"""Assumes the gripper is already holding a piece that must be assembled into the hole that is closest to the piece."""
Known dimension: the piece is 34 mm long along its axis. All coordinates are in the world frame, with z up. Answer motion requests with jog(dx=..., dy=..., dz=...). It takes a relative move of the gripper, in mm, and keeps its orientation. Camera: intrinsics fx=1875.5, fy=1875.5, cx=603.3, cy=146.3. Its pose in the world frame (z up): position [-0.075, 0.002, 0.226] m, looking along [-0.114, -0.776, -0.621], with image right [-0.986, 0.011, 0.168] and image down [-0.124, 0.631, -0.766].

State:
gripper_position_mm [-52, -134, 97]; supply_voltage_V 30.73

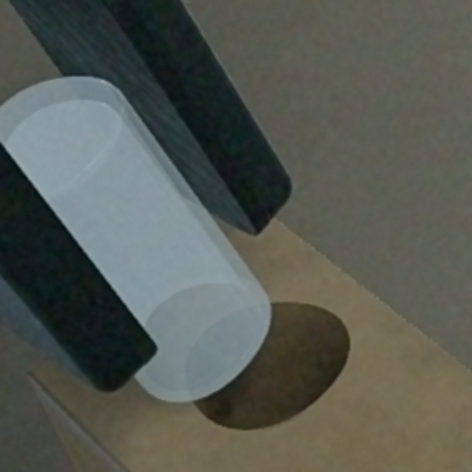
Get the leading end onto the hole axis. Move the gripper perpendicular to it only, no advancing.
jog(dx=-6, dy=1, dz=2)
